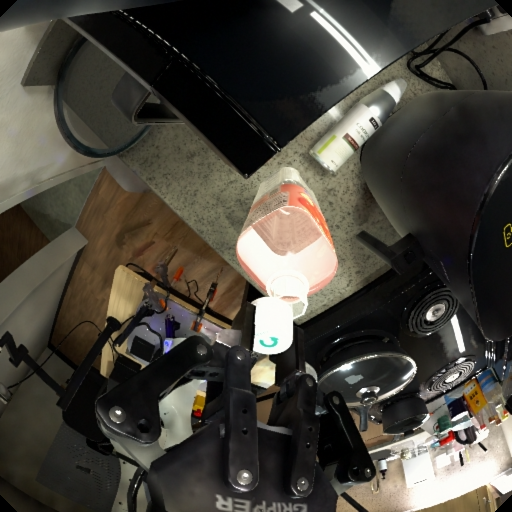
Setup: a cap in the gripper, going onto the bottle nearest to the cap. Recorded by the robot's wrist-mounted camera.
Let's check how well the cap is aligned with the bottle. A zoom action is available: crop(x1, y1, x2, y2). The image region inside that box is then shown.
crop(200, 260, 310, 370)
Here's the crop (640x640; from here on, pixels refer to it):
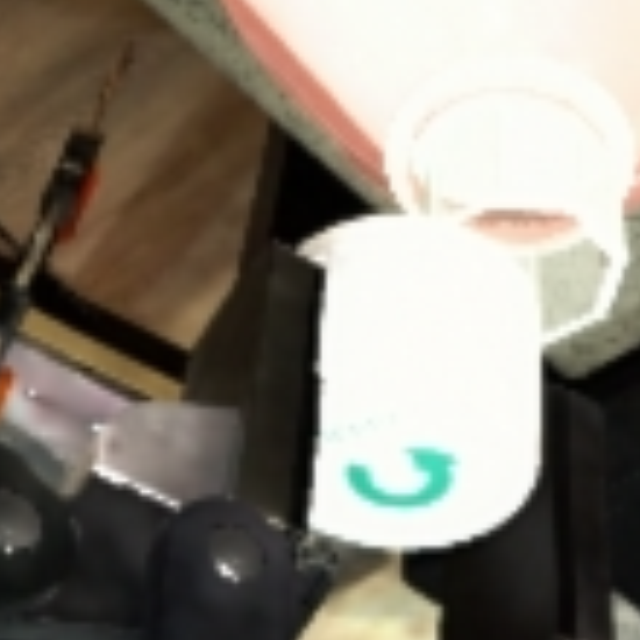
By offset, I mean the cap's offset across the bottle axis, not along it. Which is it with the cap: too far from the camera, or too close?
Too far from the camera, 2 mm.
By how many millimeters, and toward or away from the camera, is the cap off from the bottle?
2 mm away from the camera.
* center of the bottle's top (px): (519, 273)
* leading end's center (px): (405, 316)
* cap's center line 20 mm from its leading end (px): (393, 445)
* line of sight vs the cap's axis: 43°
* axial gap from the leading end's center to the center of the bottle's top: 6 mm
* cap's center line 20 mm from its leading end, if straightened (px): (393, 447)
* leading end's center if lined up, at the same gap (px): (519, 307)
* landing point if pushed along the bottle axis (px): (408, 283)
